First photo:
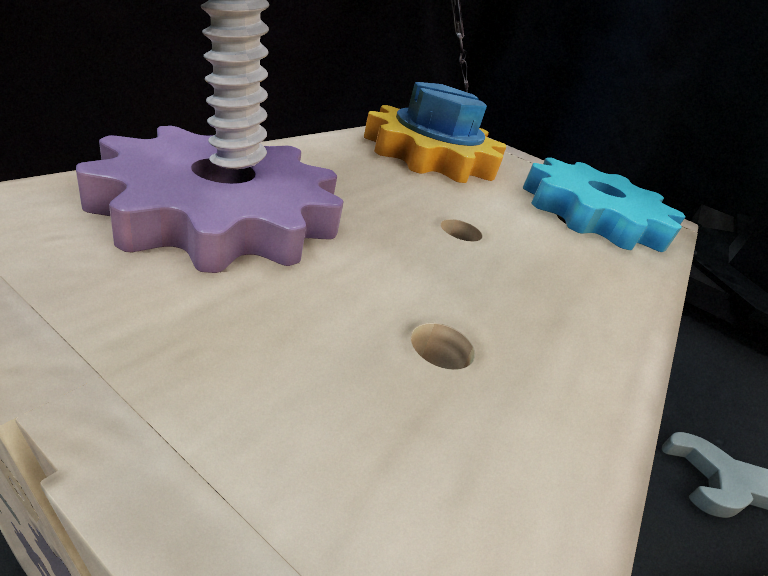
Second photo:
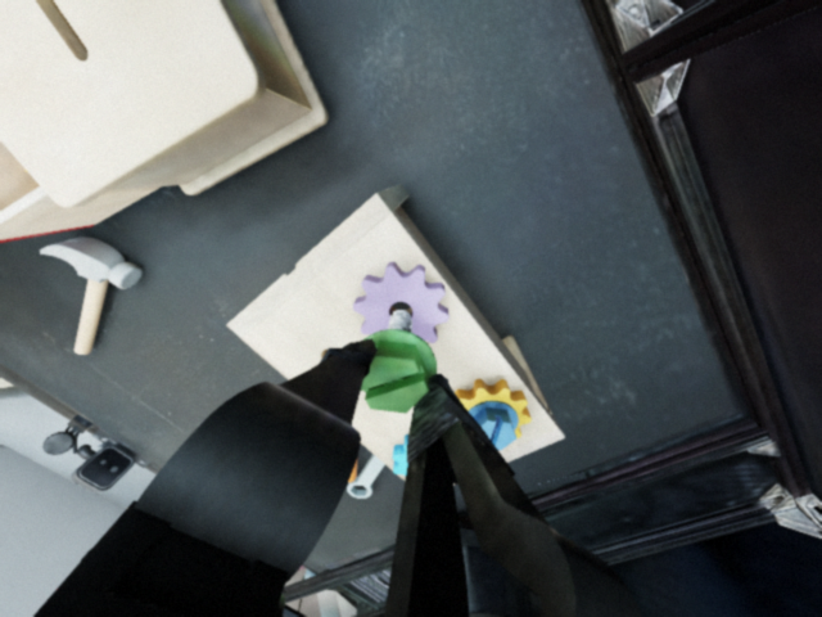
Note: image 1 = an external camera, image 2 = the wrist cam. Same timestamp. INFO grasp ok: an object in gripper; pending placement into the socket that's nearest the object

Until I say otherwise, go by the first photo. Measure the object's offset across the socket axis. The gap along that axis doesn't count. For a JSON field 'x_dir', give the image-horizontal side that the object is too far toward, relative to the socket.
right

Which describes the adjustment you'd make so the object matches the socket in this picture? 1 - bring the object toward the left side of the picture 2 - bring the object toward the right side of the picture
1

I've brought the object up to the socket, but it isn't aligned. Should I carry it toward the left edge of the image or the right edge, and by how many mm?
The left edge, 2 mm

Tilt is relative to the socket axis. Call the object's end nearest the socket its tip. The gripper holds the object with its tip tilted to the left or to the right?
The tip is tilted to the right.

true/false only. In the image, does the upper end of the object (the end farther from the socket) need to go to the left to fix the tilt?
false
